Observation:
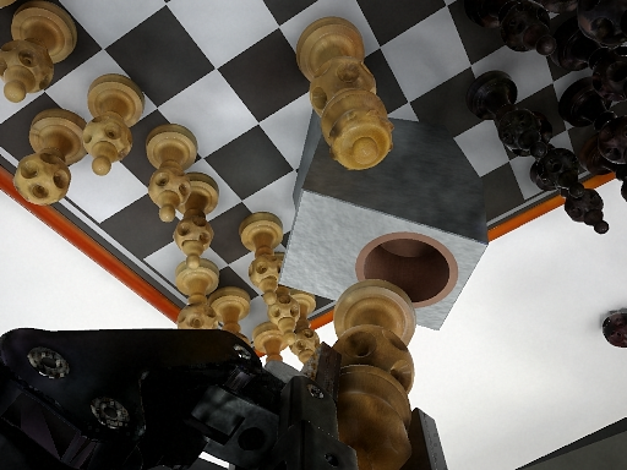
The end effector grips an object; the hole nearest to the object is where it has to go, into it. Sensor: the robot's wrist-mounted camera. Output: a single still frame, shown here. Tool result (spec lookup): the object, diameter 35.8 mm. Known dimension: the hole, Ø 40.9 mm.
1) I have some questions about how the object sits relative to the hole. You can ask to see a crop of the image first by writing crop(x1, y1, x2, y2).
crop(190, 100, 560, 470)
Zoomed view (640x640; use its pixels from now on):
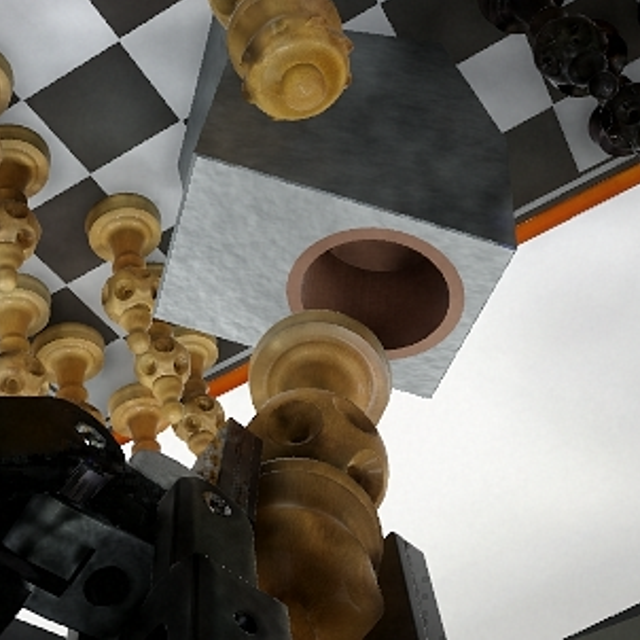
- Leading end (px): (319, 375)
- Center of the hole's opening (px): (373, 297)
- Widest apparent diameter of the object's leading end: 142 px
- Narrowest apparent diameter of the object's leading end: 132 px
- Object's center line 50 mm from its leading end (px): (309, 465)
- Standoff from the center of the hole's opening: 32.8 mm
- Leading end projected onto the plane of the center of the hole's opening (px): (331, 290)
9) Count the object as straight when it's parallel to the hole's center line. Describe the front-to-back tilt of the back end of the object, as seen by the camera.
Leaning toward the camera
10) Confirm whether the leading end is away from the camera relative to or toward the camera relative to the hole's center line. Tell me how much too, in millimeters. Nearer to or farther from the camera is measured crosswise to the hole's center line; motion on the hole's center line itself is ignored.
Toward, 0.8 mm
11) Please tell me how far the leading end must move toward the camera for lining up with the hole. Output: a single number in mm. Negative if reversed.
-0.8
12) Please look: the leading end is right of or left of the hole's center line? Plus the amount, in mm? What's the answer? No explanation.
Left, 11.9 mm
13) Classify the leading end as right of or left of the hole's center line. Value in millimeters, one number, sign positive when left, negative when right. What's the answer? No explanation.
11.9
